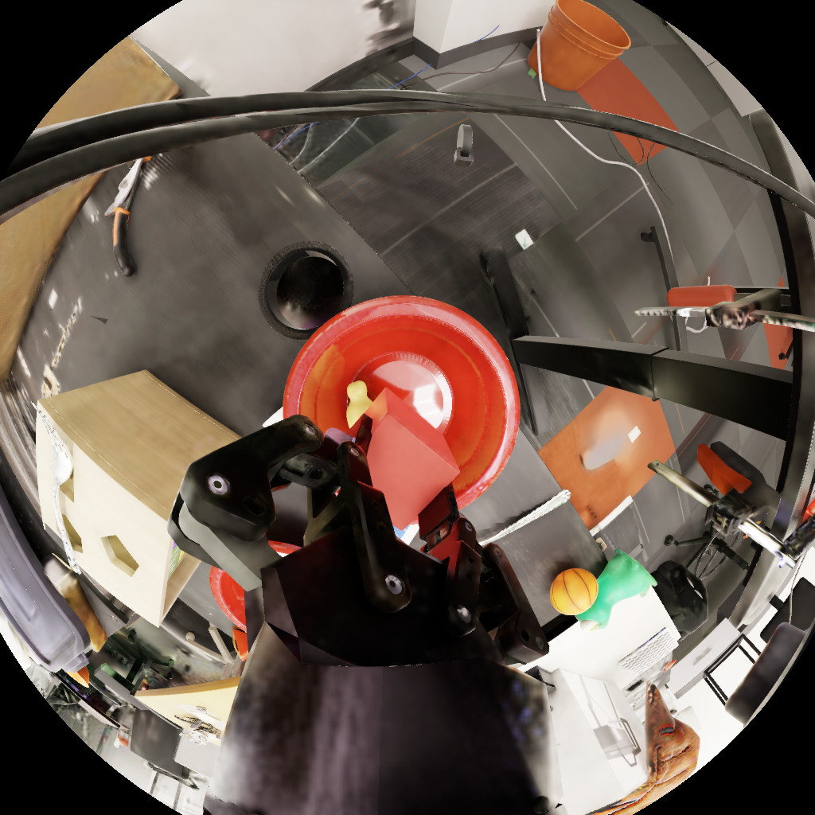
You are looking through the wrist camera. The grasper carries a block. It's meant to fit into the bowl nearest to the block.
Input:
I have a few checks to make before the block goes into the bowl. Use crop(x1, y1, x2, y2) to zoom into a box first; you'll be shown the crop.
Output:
crop(140, 250, 510, 620)
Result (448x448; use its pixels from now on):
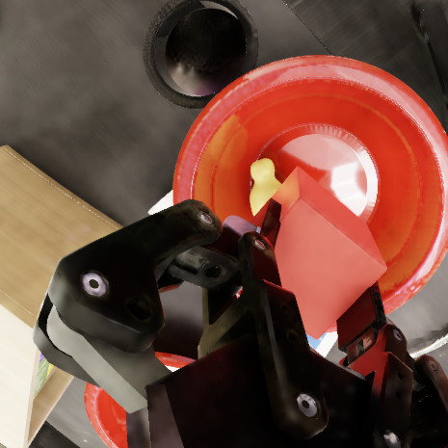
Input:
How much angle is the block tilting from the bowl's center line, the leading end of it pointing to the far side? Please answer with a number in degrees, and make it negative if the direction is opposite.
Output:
-4
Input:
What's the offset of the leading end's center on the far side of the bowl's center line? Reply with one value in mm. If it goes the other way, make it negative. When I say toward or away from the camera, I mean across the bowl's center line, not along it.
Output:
0.3
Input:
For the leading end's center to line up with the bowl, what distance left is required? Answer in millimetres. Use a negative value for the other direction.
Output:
-8.5
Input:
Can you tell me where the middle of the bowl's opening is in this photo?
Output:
(318, 211)
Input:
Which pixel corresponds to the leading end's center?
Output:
(304, 229)
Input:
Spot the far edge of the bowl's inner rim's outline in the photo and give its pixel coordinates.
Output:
(330, 319)
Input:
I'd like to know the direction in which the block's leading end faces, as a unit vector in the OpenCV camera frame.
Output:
[-0.07, -0.32, 0.95]
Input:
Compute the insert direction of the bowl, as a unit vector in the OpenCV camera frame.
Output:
[-0.07, -0.24, 0.97]
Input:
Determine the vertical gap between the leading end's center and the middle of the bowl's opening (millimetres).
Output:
26.3 mm
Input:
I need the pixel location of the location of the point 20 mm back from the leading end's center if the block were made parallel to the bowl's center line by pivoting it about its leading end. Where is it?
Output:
(305, 243)
